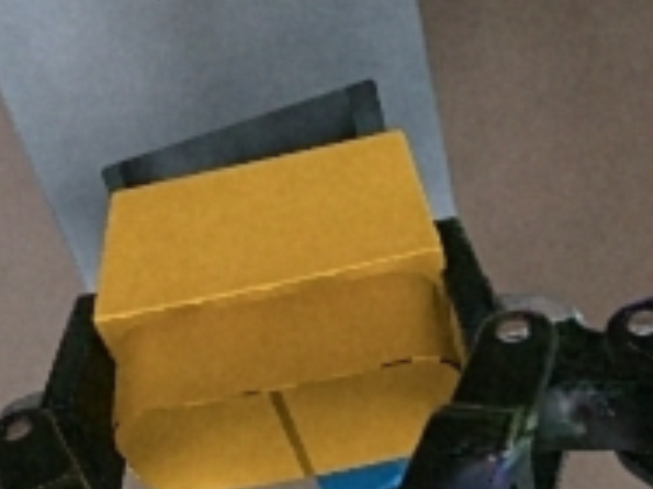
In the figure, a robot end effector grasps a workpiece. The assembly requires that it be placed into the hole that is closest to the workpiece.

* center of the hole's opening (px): (257, 185)
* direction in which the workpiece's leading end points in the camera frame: [-0.16, -0.52, 0.84]
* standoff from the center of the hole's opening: 15.8 mm
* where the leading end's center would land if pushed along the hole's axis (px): (256, 184)
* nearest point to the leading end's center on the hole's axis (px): (272, 220)
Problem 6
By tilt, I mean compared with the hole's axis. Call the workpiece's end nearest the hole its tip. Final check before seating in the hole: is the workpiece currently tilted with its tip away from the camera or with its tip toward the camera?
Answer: It is tilted with its tip 6° toward the camera.
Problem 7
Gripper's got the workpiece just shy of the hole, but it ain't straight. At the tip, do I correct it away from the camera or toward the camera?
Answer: Away
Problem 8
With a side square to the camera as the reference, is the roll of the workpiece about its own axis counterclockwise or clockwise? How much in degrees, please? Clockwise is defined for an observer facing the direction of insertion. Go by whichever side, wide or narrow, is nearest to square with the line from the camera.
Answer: counterclockwise, 10°
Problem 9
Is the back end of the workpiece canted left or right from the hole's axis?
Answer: left
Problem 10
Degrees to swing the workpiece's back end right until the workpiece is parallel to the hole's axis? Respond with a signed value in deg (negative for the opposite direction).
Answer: 12
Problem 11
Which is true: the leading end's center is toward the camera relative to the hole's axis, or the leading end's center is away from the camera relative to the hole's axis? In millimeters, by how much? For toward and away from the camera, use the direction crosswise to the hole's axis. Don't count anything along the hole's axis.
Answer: toward, 0.5 mm
